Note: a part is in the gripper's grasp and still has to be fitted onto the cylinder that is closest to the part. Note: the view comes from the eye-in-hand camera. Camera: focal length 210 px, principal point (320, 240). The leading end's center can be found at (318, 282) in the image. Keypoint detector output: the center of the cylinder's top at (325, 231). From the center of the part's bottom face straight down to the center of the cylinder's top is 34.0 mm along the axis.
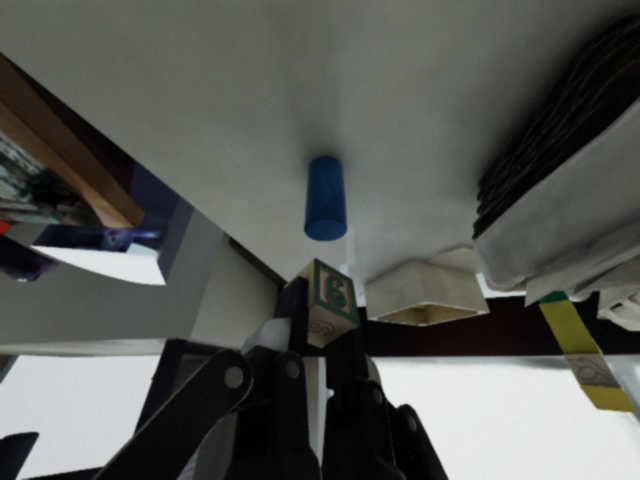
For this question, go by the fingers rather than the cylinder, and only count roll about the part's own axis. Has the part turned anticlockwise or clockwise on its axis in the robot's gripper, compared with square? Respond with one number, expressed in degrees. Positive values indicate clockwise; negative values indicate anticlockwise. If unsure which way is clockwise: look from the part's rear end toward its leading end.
+0.7

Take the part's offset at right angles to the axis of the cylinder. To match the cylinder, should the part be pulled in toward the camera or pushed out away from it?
Pulled in

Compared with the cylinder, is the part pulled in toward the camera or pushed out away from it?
Pushed out

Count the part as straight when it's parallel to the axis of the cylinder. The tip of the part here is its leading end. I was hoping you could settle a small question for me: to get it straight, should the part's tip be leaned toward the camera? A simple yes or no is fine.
Yes

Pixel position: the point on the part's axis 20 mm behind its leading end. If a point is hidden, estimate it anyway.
(318, 310)

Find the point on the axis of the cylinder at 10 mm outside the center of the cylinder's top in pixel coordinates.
(325, 244)

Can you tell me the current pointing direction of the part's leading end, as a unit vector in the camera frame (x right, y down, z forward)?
[-0.01, -0.61, 0.79]

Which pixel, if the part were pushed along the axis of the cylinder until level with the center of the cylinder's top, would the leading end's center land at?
(318, 235)
